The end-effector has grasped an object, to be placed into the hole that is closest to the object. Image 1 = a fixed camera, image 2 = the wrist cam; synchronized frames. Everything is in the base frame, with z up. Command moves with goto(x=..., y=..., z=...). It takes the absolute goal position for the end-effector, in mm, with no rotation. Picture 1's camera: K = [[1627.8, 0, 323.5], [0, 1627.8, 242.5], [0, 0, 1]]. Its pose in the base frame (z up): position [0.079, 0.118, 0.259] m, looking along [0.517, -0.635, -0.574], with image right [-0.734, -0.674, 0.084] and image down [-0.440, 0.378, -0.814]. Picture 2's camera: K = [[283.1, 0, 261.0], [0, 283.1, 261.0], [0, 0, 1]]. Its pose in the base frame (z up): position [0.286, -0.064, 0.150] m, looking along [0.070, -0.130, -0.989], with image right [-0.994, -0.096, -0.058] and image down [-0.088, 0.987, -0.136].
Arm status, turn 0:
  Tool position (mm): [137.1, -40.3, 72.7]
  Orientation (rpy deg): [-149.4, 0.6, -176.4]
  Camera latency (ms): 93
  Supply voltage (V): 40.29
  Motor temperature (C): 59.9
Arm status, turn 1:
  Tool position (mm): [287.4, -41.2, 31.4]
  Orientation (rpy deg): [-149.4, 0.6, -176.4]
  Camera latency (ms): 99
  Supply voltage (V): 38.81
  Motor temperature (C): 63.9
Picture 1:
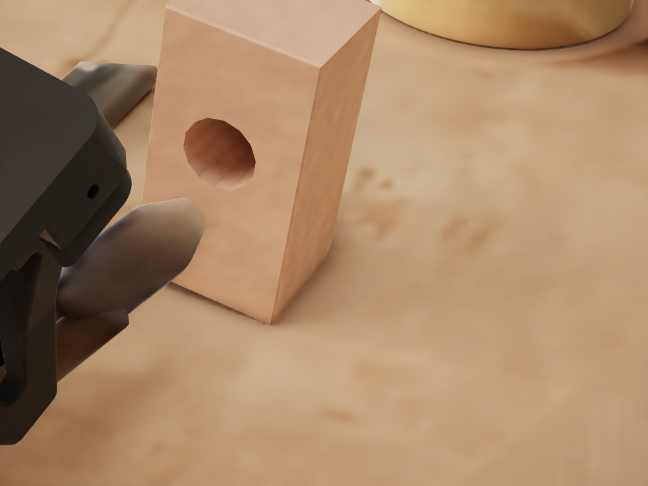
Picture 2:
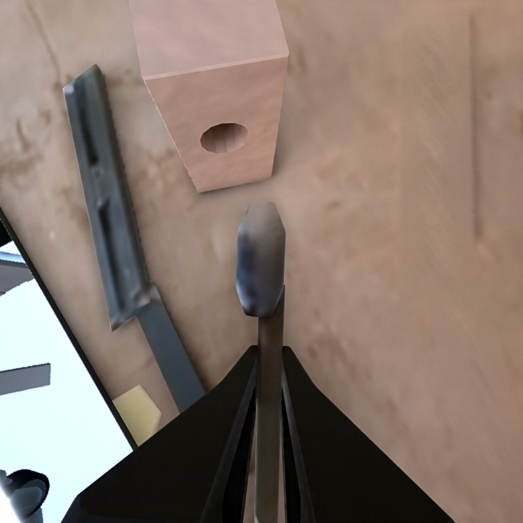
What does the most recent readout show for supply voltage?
38.81 V

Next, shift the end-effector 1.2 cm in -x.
goto(x=275.4, y=-41.2, z=31.4)

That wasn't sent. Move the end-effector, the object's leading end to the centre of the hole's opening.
goto(x=305.0, y=-67.1, z=28.4)

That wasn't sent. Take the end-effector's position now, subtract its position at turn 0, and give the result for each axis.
[150.3, -0.9, -41.3]
